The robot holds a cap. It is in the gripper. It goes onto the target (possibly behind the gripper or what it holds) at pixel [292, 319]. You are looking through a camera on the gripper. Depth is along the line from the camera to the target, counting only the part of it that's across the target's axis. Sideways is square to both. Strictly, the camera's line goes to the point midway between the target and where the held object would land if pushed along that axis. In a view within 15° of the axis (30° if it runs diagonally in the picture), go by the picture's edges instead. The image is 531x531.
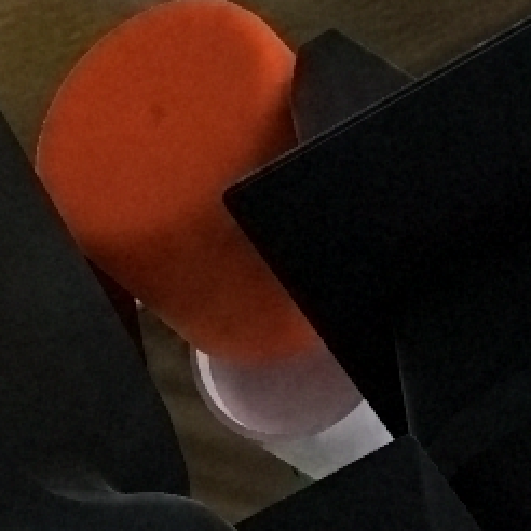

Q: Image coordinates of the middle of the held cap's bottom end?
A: (277, 235)
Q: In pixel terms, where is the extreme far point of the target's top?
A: (214, 261)
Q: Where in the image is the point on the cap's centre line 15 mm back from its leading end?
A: (198, 160)
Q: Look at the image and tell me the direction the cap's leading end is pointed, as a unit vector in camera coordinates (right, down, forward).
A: [0.49, 0.59, 0.64]
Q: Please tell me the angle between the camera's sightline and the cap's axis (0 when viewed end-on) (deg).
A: 40
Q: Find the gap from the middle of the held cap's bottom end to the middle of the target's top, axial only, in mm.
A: 3.2
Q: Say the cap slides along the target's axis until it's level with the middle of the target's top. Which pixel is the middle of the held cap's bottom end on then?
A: (293, 247)
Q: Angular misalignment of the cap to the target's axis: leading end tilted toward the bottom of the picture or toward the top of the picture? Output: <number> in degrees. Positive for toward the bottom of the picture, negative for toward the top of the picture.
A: 4
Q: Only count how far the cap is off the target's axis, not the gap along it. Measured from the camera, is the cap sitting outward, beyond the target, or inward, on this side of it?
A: Outward
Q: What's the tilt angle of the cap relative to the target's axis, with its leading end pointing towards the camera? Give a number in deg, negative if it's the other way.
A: 3
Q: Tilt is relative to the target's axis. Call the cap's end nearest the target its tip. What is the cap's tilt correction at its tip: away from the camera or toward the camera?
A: The tip needs 3° away from the camera.
